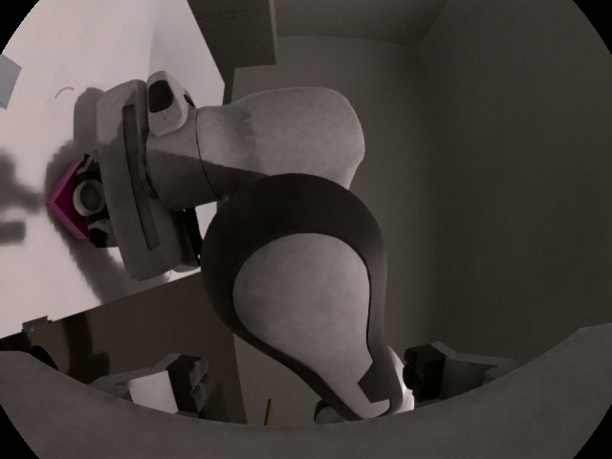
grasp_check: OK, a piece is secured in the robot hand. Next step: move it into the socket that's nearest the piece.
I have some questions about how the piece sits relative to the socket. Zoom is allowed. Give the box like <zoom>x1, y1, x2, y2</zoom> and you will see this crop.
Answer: <zoom>30, 150, 130, 250</zoom>
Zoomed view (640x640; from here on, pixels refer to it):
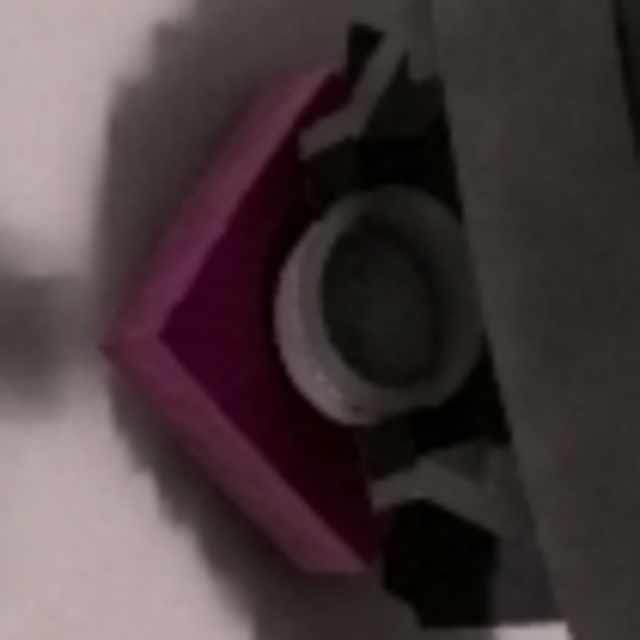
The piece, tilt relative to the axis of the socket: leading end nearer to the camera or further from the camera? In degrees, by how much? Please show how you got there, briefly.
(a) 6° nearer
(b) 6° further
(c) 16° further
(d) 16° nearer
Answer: If it were straight, the piece would be seen about 41° from end-on
It's seen about 25° from end-on
Its tail end leans 41 - 25 = 16° nearer to the camera, so its leading end points further from the camera
So: c
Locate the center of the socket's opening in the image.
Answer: [341, 302]
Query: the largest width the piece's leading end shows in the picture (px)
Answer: 206 px
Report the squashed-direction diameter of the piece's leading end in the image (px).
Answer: 167 px
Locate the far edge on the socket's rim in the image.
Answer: [415, 290]
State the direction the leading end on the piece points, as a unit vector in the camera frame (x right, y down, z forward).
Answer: [-0.95, 0.13, 0.29]
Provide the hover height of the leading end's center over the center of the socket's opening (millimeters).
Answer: 7.6 mm
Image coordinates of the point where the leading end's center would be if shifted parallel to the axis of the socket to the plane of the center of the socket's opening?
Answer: [336, 325]
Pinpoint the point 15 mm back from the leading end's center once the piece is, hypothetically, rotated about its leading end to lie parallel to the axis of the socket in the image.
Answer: [408, 313]
